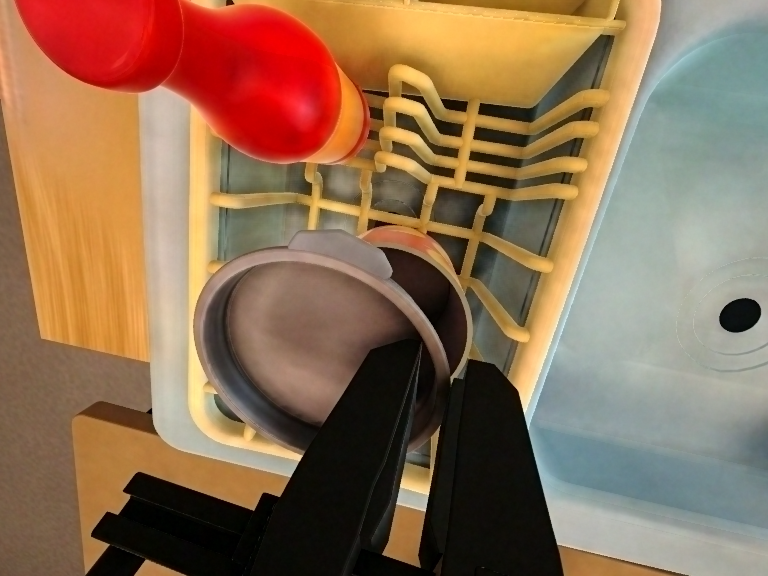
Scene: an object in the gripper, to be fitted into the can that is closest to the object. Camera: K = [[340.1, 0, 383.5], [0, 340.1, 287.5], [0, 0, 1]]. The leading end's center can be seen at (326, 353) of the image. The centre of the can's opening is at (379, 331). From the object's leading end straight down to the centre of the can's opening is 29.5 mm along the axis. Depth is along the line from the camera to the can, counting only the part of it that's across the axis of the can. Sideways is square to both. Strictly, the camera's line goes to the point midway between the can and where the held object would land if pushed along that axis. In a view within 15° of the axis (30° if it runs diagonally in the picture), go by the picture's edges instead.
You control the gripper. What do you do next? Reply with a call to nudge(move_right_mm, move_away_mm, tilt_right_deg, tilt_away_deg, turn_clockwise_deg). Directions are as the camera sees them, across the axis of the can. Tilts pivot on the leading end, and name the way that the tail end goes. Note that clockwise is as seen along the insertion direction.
nudge(11.9, 1.8, 1, -12, 0)
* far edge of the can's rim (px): (348, 397)
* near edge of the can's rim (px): (416, 254)
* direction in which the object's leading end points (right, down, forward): [0.22, -0.45, 0.87]
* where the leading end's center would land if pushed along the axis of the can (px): (350, 313)
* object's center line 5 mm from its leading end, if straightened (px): (321, 362)
